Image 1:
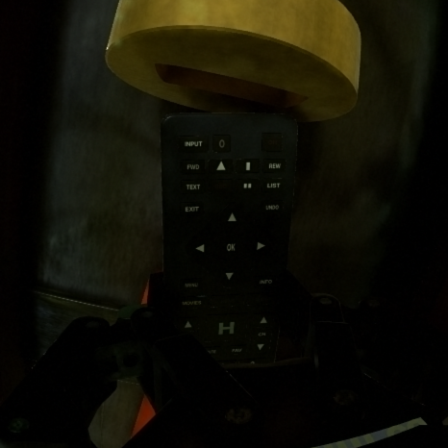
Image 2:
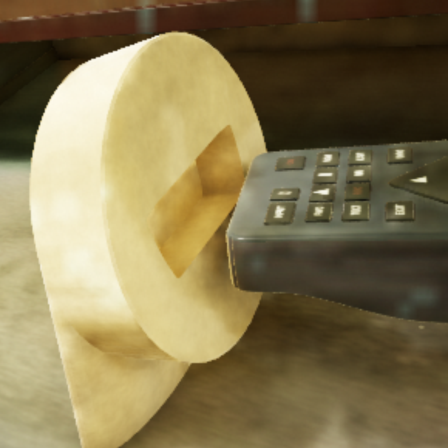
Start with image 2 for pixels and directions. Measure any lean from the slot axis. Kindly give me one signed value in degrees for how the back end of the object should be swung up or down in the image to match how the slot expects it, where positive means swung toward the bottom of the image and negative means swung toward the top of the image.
-5°
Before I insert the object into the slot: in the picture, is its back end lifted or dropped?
Dropped
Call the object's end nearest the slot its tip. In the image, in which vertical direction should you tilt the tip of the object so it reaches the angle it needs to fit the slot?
Down
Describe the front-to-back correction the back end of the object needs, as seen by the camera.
Leaning toward the camera
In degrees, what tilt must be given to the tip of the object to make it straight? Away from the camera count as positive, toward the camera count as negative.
+16°
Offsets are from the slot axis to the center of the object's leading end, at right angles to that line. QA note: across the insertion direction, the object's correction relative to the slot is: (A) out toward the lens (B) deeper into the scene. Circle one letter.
A
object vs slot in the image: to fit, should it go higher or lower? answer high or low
high
